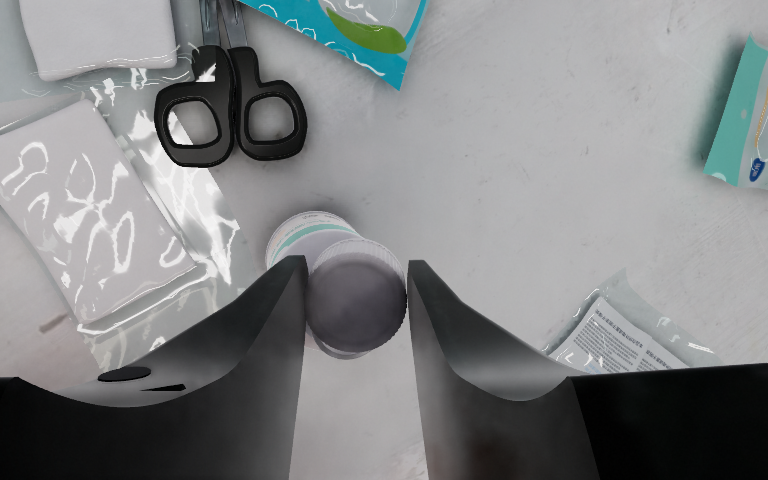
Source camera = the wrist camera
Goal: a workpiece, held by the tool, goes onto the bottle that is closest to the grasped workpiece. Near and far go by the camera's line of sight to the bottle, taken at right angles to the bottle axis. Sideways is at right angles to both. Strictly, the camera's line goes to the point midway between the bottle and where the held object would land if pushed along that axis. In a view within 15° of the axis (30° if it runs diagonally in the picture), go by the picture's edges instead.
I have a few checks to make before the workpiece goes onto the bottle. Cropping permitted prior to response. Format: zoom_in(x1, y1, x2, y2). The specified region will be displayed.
zoom_in(240, 190, 470, 420)
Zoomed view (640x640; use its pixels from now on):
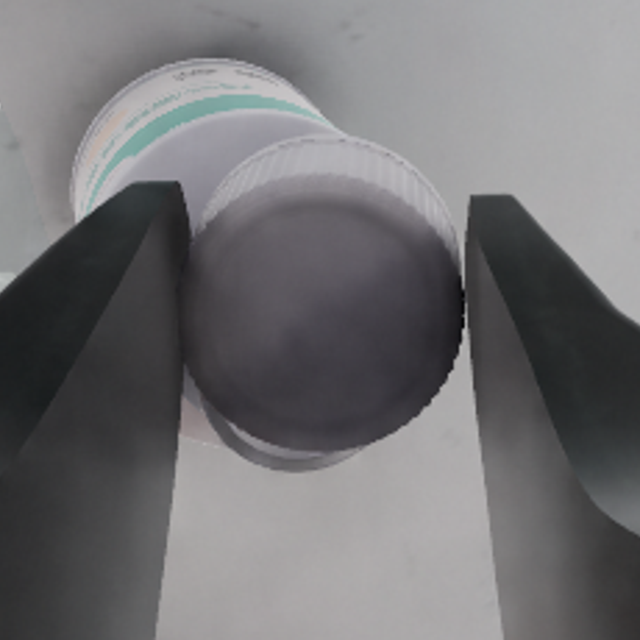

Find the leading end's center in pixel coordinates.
(326, 264)

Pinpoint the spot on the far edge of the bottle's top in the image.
(355, 456)

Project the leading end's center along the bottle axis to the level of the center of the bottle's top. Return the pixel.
(321, 257)

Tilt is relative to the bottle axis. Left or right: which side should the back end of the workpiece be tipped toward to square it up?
Right

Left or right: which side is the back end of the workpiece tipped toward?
Left

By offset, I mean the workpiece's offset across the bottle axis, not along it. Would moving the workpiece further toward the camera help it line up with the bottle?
No

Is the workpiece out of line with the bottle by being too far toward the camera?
Yes

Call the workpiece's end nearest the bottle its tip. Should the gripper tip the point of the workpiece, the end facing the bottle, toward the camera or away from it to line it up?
Toward the camera

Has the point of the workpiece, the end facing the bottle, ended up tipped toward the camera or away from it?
Away from it
